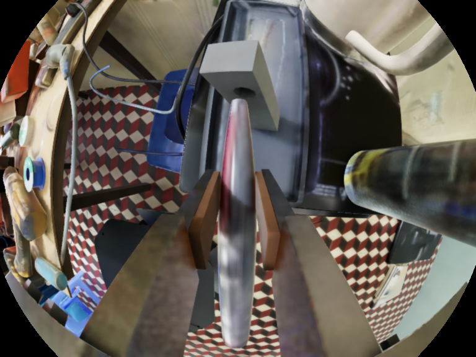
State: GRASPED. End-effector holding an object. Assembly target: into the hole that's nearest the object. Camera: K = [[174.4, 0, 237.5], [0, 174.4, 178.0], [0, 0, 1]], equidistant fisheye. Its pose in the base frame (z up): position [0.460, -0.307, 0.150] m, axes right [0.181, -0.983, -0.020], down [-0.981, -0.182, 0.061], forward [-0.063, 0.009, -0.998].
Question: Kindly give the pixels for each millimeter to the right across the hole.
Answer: 1.9

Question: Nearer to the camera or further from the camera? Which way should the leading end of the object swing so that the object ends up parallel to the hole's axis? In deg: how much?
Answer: 3 degrees nearer

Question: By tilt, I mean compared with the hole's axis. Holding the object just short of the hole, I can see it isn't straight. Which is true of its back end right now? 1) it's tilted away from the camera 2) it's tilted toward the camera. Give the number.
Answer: 2

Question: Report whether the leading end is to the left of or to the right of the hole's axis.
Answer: Left

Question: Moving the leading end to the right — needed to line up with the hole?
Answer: Yes

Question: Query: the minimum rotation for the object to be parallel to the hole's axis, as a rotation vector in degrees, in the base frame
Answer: [0, -2, -10]

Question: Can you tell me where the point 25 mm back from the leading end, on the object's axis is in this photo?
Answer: (238, 150)

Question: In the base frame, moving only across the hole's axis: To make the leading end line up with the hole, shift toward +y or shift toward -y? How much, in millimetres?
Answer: 1.6 mm -y

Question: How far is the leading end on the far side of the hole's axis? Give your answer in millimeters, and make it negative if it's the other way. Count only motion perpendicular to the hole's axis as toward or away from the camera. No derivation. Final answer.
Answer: -2.7

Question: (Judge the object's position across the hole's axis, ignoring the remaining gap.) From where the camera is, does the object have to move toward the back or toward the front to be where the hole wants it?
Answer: back

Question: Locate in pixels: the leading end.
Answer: (239, 101)

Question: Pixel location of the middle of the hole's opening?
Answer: (244, 92)

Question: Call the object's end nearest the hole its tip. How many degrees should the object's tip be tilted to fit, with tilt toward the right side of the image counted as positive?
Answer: 9°

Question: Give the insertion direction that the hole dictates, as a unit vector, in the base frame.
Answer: [1.00, 0.00, 0.00]

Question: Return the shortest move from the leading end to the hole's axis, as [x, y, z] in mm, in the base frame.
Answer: [0.0, -1.6, -2.8]

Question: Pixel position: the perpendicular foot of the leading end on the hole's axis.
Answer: (242, 104)

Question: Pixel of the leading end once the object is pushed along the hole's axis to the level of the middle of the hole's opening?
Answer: (241, 90)

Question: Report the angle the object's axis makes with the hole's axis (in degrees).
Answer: 10
